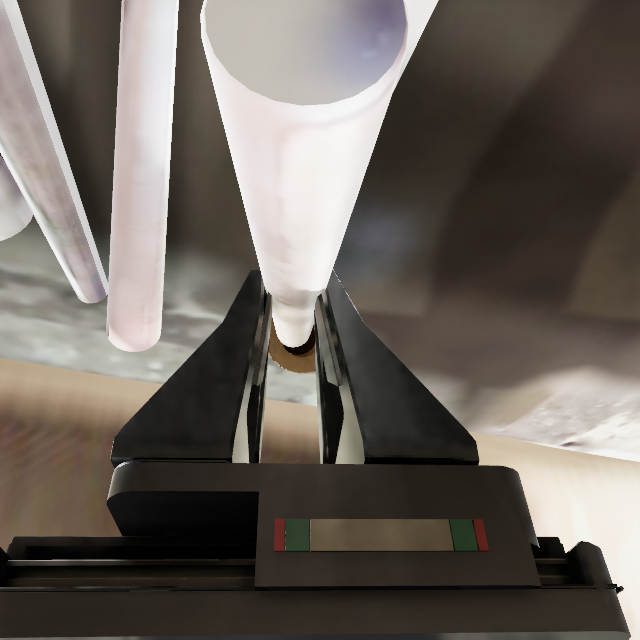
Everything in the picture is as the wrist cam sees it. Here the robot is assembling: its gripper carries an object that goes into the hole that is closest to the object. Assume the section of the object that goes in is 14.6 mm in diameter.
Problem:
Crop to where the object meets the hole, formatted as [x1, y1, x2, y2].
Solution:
[230, 270, 350, 390]
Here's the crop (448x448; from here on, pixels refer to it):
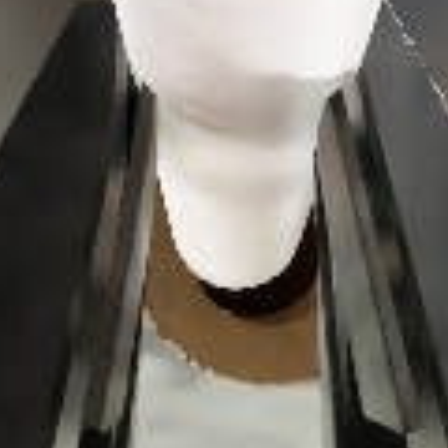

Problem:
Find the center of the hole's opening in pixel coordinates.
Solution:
x=269, y=245

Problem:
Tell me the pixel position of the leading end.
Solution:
x=237, y=228

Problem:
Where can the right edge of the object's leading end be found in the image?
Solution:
x=301, y=227

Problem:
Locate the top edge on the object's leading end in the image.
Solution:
x=237, y=166

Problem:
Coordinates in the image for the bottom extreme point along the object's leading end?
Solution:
x=237, y=290

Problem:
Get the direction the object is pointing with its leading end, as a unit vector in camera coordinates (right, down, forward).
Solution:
[-0.05, 0.23, 0.97]

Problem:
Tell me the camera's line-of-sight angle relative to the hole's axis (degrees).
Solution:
4

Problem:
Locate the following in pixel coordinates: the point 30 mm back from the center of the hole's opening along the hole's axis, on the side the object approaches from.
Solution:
x=293, y=247

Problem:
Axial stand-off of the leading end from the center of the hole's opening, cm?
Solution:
Can't tell exactly from nearly end-on: about 0.40 to 2.70 cm. A side view would settle it.

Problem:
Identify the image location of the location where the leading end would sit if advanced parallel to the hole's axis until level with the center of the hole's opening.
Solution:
x=233, y=228

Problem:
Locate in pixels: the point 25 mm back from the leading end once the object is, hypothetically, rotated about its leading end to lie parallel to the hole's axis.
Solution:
x=253, y=226

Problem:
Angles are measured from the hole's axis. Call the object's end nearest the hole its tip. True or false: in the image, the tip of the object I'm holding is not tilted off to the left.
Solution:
True

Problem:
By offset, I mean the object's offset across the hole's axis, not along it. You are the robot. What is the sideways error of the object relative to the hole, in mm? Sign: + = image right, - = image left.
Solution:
-3.8 mm

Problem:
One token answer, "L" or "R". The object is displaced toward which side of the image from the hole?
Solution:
L

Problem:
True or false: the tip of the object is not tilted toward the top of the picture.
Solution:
True

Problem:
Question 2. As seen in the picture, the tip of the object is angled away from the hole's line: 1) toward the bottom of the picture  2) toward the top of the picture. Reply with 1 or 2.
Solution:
1

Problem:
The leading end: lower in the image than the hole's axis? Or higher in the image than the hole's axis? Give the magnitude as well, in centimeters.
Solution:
0.19 cm higher

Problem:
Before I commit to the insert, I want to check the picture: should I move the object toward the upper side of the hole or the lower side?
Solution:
Move it toward the lower side in the picture.
